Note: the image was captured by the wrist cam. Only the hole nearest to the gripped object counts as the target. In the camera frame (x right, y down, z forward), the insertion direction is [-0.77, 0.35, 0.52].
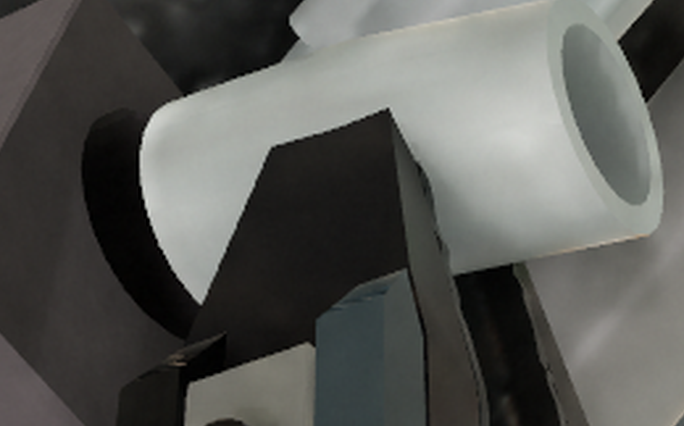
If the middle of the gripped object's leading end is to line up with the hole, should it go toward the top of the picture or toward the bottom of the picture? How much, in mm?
0.4 mm up
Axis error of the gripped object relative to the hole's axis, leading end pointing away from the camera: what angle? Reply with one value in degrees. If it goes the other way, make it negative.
1.2
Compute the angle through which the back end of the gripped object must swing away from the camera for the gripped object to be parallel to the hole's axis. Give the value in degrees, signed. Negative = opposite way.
1.2
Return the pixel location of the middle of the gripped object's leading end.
(216, 214)
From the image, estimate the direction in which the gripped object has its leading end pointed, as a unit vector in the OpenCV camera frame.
[-0.79, 0.28, 0.55]
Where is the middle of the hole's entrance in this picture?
(167, 227)
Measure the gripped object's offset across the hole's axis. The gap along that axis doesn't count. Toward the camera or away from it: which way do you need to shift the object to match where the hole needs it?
Away
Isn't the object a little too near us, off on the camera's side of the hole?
Yes
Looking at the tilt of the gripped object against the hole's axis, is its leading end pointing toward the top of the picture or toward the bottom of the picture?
up
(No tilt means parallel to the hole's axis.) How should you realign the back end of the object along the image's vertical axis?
Tilt it up
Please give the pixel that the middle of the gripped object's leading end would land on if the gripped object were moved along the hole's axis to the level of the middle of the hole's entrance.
(157, 236)
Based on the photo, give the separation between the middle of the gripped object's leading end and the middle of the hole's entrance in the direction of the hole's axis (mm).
6.6
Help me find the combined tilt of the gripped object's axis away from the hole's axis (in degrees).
4.7
